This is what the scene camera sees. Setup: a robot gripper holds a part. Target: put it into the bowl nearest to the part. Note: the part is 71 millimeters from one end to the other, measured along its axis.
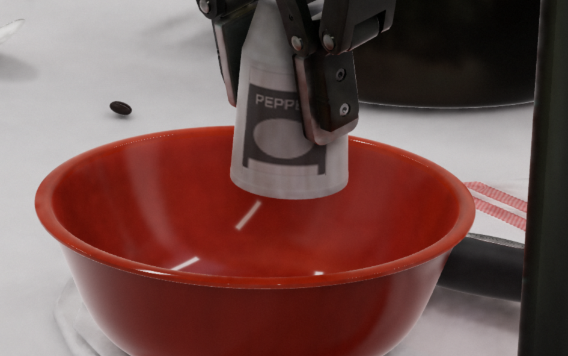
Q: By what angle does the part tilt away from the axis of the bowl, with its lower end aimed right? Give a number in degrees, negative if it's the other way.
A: -1
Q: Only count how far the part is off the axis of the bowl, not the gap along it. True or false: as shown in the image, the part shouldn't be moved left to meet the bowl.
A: False
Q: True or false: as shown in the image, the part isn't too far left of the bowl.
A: True
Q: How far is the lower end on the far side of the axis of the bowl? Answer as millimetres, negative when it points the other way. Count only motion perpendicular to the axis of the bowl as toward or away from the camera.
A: 10
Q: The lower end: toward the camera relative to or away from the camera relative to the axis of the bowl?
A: away
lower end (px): (289, 178)
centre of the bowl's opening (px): (256, 196)
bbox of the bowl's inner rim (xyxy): [49, 128, 460, 276]
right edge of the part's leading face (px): (348, 180)
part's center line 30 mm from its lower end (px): (292, 102)
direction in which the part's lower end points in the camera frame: [-0.06, 0.92, 0.38]
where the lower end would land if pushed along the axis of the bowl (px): (288, 188)
